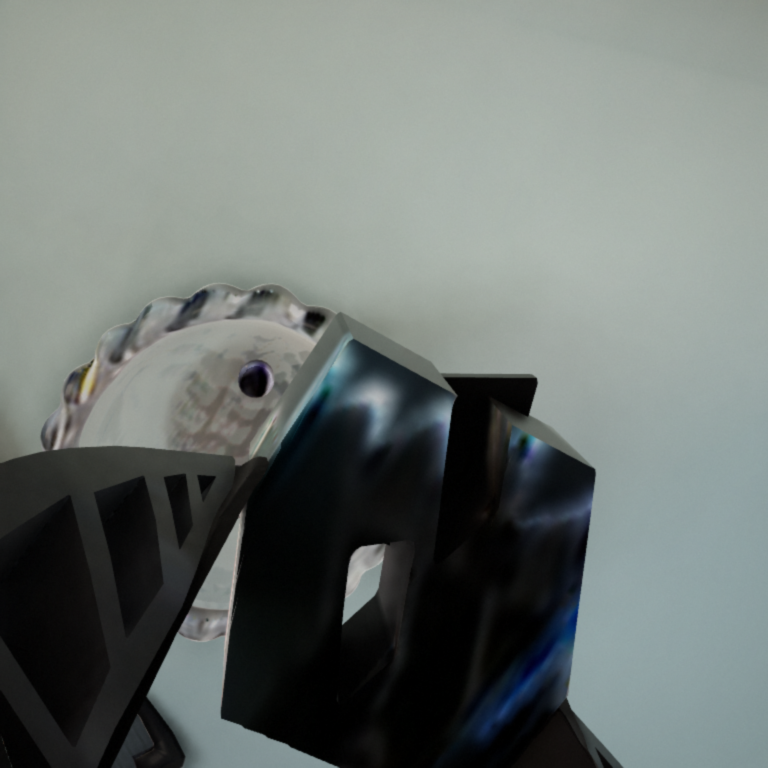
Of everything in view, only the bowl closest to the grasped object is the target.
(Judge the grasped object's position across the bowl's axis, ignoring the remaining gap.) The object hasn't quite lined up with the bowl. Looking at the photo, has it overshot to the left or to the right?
It has overshot to the right.

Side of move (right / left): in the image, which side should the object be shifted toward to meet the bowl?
Left

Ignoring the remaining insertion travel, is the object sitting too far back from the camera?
No.

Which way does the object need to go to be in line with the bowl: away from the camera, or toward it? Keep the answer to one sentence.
It needs to go away from the camera.
